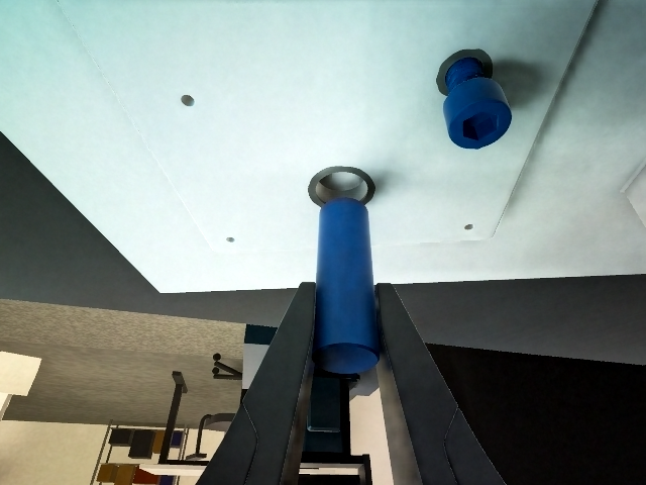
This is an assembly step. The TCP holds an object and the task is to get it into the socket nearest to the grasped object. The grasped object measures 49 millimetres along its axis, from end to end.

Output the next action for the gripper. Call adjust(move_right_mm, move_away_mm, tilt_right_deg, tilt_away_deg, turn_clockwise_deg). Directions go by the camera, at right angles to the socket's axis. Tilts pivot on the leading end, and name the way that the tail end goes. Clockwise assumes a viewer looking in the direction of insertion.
adjust(-0.5, -3.4, 0, 7, 0)
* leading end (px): [343, 215]
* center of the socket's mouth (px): [341, 190]
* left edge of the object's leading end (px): [319, 215]
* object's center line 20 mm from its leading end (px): [344, 263]
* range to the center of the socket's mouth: 12.5 cm
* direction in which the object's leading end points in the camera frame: [0.03, -0.74, 0.67]
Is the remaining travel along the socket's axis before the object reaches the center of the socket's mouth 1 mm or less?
no
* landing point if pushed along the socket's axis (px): [343, 197]
